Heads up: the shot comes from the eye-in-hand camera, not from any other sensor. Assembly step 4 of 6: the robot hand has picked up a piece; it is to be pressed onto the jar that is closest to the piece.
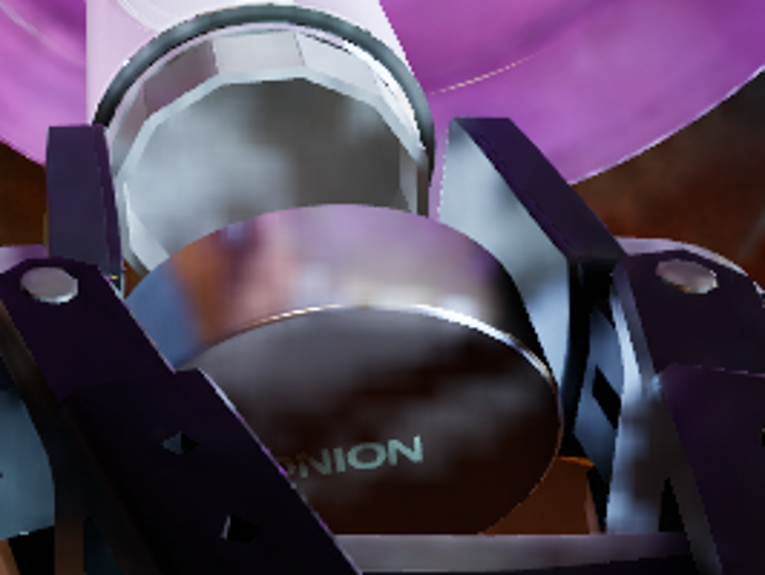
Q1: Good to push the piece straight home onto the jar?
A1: Not yet. Tilt the piece's tail end 12° towards the camera, pivoting on its leading end. Move the piece 4.4 mm towards the camera. Then guide it straight on.

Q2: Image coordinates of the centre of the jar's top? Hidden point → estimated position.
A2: (271, 206)

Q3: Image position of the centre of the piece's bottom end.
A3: (311, 352)

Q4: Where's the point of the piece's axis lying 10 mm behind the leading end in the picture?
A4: (331, 433)

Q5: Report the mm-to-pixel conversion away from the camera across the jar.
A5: 7.2

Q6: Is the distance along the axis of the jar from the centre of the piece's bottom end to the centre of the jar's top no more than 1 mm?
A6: No

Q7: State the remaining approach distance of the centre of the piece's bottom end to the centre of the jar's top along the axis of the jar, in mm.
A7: 21.1 mm

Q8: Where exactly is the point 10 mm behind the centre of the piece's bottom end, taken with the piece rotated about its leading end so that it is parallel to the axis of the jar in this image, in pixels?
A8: (328, 419)

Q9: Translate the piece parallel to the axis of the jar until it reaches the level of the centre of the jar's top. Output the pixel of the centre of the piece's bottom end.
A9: (283, 236)
